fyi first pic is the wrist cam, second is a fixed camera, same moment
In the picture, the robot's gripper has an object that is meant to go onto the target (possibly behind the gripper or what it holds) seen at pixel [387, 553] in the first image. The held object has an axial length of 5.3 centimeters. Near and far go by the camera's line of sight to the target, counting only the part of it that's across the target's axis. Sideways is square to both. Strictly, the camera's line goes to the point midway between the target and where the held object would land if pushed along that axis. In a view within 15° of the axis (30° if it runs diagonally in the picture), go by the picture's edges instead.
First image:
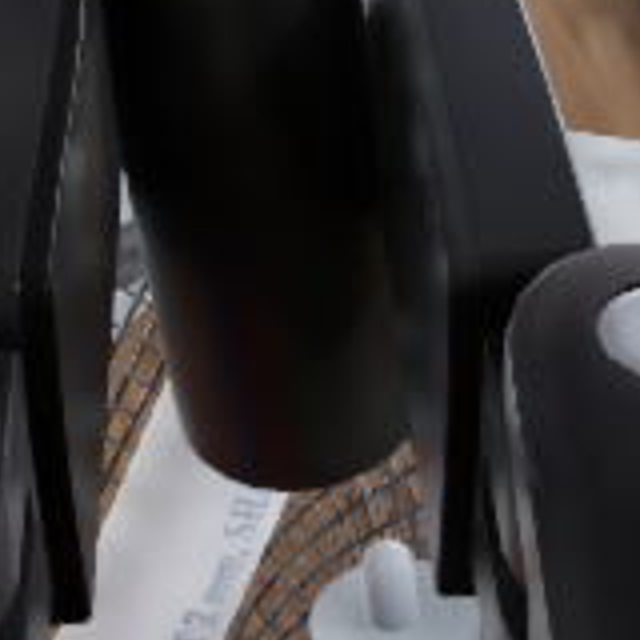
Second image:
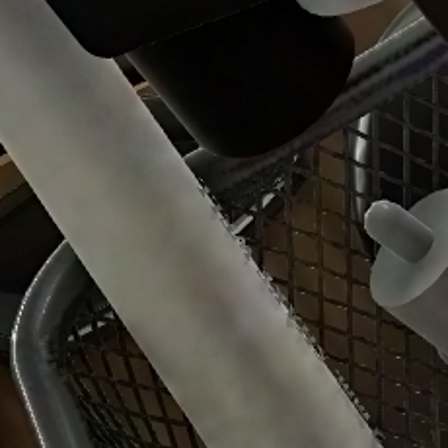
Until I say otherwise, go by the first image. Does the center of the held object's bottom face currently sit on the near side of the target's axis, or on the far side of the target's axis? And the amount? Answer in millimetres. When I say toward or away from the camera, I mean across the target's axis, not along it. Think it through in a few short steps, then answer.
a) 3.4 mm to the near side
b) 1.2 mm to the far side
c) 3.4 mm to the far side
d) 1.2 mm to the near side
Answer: The first image: bottom at (303, 389), target at (387, 553)
The second image: bottom at (274, 83), target at (376, 208)
Let g be the gap along the axis, d the offset away from the first image's camera, and s the offset to the right in the first image
s ≈ -5.9 mm
In the first image it looks 11.3 mm out along the axis: 0.53 g + 0.85 d + 0.03 s = 11.3
In the second image it looks 15.5 mm out along the axis: 0.8 g + 0.31 d + 0.51 s = 15.5
Solving: g = 23.6 mm, d = -1.2 mm
Answer: d

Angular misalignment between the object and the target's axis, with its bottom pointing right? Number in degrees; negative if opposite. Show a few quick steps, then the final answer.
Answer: Bottom at (303, 389)
30 mm back along its center line: (240, 62)
If it were straight, that would be at (279, 85)
The difference has a component of 39.1 px left
At about 16.03 px/mm, that's 39.1 / 16.03 = 2.4 mm
Its top leans asin(2.4 / 30) = 5° that way, so its bottom points right
Answer: 5

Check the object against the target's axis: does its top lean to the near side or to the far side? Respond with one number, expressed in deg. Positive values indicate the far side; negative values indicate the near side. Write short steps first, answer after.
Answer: Bottom at (303, 389)
30 mm back along its center line: (240, 62)
If it were straight, that would be at (279, 85)
The difference has a component of 26.8 px to the far side
At about 10.74 px/mm, that's 26.8 / 10.74 = 2.5 mm
Its top leans asin(2.5 / 30) = 5° that way, so its bottom points to the near side
Answer: 5
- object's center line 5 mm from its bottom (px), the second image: (246, 51)
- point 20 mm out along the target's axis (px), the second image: (289, 70)
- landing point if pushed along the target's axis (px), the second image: (377, 247)
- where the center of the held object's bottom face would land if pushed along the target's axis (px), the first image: (316, 569)

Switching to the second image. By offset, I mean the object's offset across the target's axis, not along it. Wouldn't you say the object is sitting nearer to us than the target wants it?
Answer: Yes

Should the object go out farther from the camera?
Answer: Yes
